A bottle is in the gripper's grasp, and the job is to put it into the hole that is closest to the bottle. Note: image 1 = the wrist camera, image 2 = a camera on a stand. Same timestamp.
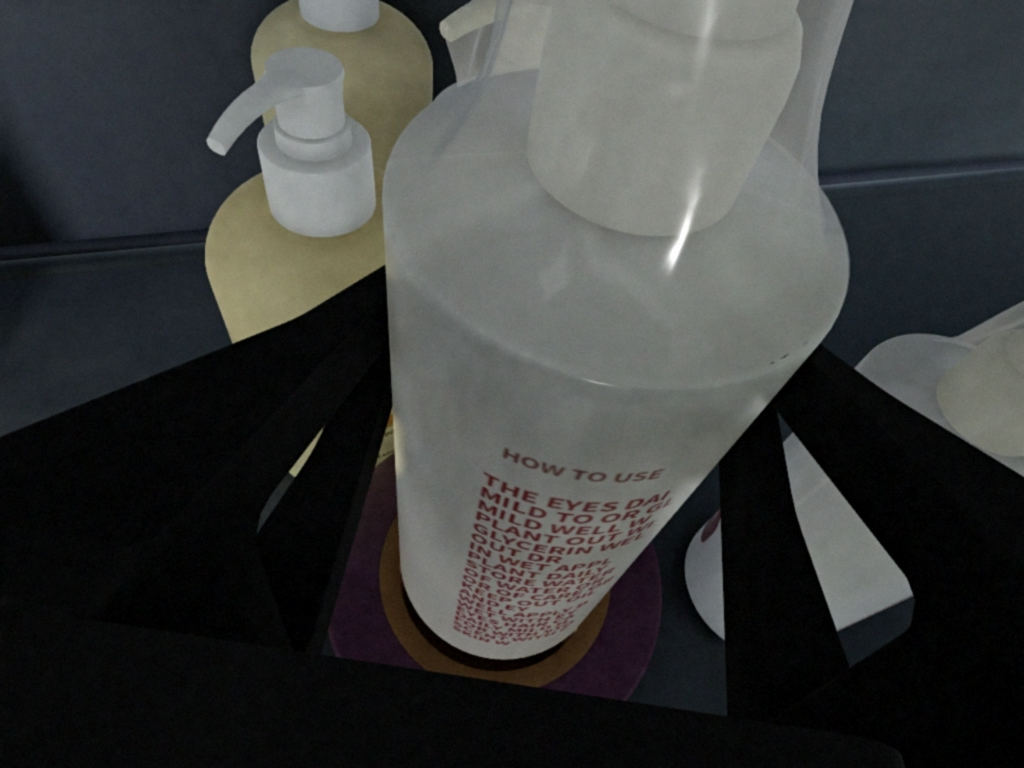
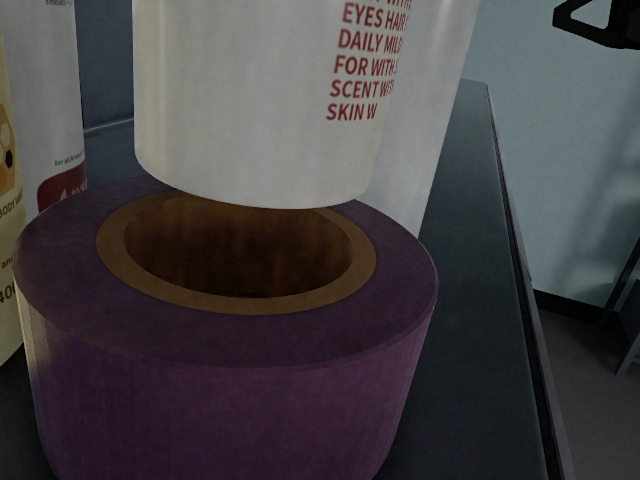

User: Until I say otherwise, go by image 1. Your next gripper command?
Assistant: Shift the bottle 3.7 mm away from the camera. Then push it straight in.
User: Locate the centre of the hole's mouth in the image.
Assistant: (497, 567)
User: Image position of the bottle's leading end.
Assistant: (501, 554)
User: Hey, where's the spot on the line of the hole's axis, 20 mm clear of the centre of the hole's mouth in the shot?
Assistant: (504, 545)
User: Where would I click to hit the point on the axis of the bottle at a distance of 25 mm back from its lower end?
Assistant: (512, 521)
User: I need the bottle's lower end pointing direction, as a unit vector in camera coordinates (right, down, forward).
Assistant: [-0.13, 0.56, 0.82]
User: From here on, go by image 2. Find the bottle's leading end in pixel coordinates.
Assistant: (258, 165)
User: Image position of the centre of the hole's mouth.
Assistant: (244, 235)
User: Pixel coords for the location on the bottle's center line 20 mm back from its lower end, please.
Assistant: (266, 85)
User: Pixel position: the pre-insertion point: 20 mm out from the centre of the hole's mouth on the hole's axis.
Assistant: (249, 167)
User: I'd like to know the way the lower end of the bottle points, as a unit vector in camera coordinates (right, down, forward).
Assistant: [-0.16, 0.89, 0.43]
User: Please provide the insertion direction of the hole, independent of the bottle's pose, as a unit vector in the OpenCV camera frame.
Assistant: [-0.15, 0.89, 0.43]
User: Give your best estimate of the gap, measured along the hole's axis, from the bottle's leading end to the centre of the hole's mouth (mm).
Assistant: 21.7
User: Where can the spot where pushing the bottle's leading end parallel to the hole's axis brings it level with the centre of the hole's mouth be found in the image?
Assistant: (251, 240)
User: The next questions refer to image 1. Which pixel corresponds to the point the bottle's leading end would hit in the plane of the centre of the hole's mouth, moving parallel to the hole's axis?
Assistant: (494, 577)
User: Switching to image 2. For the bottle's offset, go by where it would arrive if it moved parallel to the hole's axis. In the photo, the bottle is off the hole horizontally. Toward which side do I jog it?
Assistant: The left side
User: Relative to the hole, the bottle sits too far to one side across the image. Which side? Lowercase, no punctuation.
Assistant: right
